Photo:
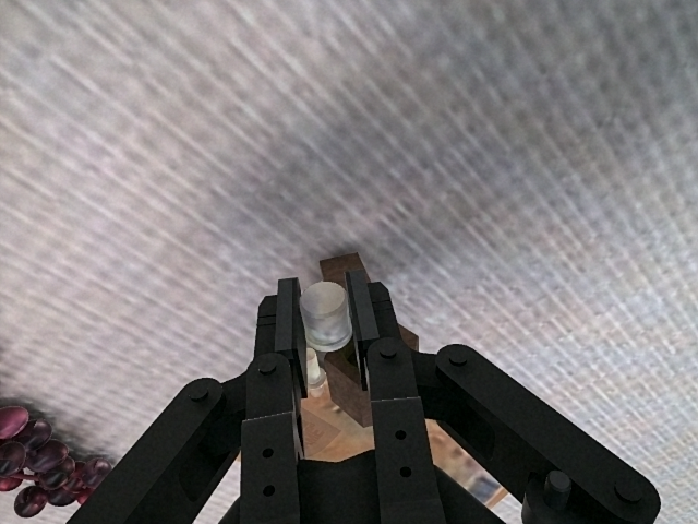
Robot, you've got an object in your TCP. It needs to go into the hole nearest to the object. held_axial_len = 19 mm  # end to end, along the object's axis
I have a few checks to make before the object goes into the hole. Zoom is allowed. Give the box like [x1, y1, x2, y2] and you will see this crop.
[170, 240, 410, 480]
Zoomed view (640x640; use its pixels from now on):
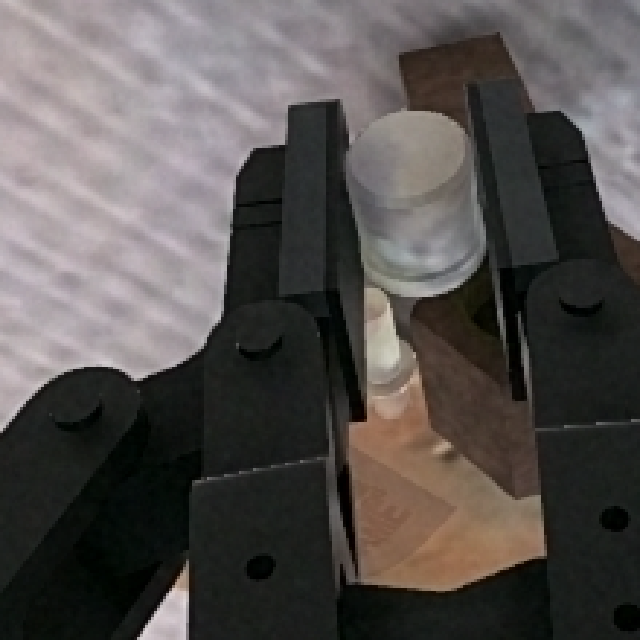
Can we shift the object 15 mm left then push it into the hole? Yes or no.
No. That move goes the wrong way. Tilt the object's back end 5 deg away from the camera, pivoting on its leading end. Shift the object 15 mm right. Then push it straight in.
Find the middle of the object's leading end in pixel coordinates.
[423, 246]
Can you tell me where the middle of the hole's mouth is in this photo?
[537, 284]
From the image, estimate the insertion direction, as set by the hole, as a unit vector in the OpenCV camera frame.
[0.10, 0.78, 0.61]
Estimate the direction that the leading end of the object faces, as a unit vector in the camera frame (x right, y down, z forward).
[0.08, 0.73, 0.68]
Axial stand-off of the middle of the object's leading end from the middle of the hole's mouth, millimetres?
11 mm
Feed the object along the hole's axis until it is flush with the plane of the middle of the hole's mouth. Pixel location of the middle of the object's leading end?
[433, 302]
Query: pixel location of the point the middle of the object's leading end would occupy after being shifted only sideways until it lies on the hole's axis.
[531, 227]
